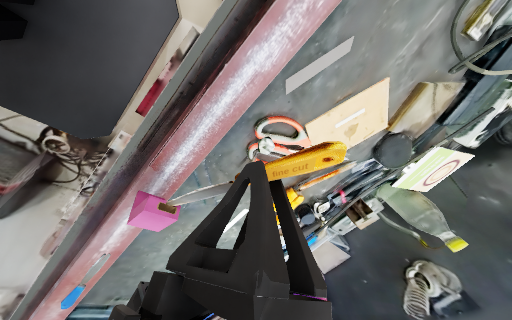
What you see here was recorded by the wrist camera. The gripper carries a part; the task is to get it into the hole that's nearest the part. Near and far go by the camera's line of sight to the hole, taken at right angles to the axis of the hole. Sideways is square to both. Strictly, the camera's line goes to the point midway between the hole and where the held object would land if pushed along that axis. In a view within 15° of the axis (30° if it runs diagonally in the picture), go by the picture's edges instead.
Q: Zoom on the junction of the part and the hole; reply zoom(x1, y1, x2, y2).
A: zoom(110, 160, 210, 260)
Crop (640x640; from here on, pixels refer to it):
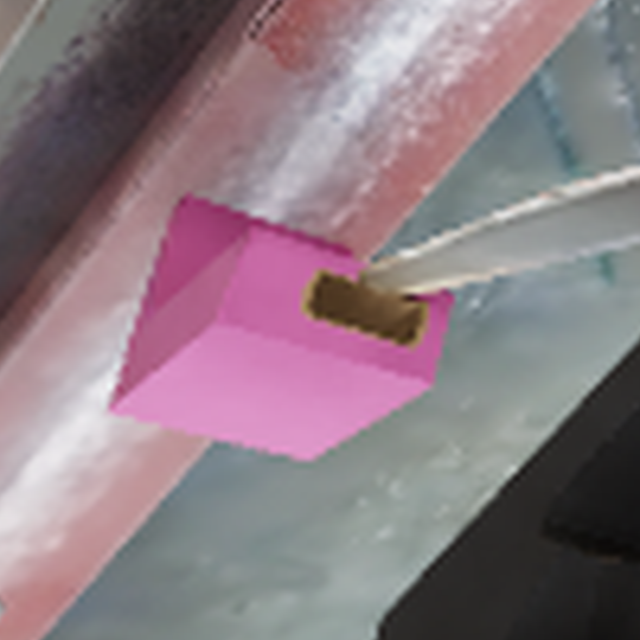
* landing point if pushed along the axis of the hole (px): (363, 289)
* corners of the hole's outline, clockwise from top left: (319, 270), (425, 305), (414, 346), (304, 313)
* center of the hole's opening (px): (367, 309)
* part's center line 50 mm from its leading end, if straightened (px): (523, 172)
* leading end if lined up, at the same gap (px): (374, 304)
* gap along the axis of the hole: 2.6 mm

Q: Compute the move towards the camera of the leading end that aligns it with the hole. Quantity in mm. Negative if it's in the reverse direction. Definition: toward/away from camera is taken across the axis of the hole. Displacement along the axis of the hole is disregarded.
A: 1.6

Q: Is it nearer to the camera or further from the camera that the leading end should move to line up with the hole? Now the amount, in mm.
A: nearer, 1.6 mm
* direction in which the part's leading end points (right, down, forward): [-0.79, 0.29, 0.54]
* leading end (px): (370, 284)
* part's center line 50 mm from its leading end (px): (545, 233)
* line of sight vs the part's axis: 29.4°
